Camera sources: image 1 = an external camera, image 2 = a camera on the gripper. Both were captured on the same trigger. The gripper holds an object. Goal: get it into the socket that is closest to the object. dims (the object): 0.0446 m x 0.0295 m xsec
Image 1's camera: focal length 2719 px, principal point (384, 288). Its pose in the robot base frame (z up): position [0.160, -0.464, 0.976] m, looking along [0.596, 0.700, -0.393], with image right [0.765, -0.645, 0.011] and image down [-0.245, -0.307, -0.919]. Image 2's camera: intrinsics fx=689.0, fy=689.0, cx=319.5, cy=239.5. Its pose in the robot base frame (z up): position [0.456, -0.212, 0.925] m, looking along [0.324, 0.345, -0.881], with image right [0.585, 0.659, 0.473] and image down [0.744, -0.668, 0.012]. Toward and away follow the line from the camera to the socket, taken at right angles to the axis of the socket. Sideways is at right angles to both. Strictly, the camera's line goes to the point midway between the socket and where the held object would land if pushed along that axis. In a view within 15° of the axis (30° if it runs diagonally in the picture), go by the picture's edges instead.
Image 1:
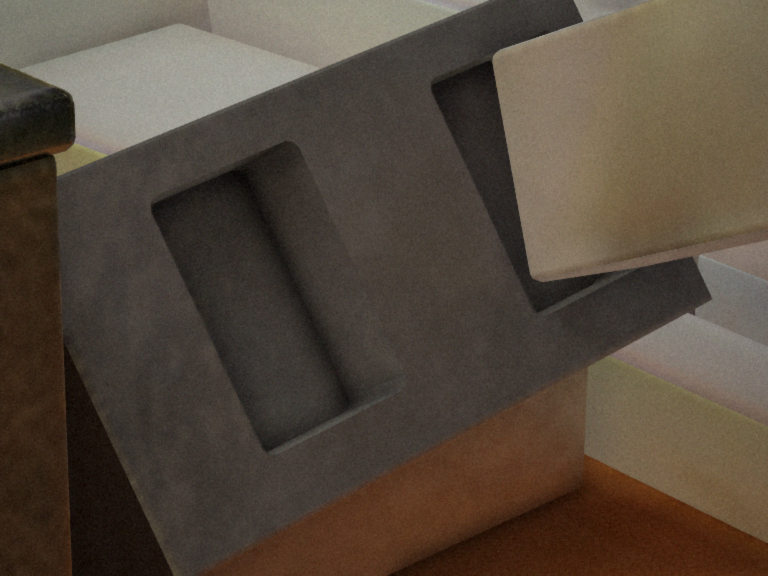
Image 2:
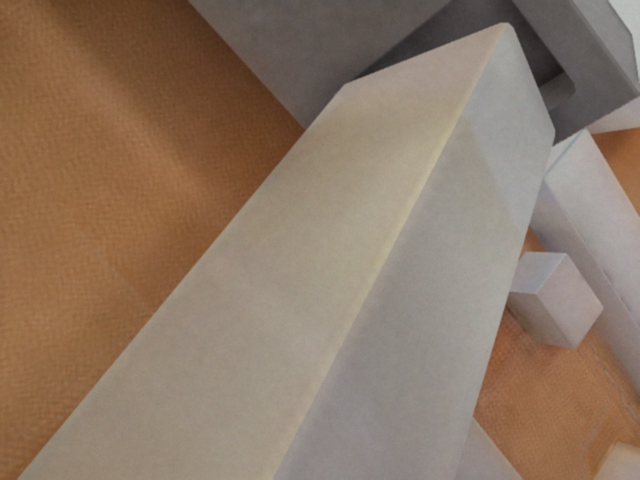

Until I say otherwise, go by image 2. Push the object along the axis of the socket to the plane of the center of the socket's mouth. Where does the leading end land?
(449, 97)

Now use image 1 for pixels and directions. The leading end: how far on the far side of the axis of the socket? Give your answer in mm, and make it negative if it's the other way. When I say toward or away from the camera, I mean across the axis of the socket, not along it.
0.8

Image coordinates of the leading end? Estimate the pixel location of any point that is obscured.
(566, 161)

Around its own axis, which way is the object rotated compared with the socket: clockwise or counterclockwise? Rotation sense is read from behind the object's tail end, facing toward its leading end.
Clockwise

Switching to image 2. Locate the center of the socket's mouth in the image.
(447, 94)

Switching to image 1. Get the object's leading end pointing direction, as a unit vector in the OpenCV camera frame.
[-0.57, 0.13, 0.81]

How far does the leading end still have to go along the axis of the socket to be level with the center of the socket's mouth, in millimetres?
5.7 mm

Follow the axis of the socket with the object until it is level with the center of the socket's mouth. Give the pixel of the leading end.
(548, 169)

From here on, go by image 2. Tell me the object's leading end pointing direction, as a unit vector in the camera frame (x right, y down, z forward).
[0.38, -0.59, 0.71]

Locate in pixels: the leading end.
(445, 107)

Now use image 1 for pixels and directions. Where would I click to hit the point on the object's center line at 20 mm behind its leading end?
(633, 142)

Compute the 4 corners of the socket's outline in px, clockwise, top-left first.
(426, 80), (552, 27), (659, 257), (537, 320)

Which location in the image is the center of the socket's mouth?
(545, 170)

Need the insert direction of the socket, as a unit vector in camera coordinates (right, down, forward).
[-0.55, 0.24, 0.80]

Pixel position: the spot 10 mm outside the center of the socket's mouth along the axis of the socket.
(576, 156)

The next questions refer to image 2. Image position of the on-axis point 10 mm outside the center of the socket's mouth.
(440, 112)
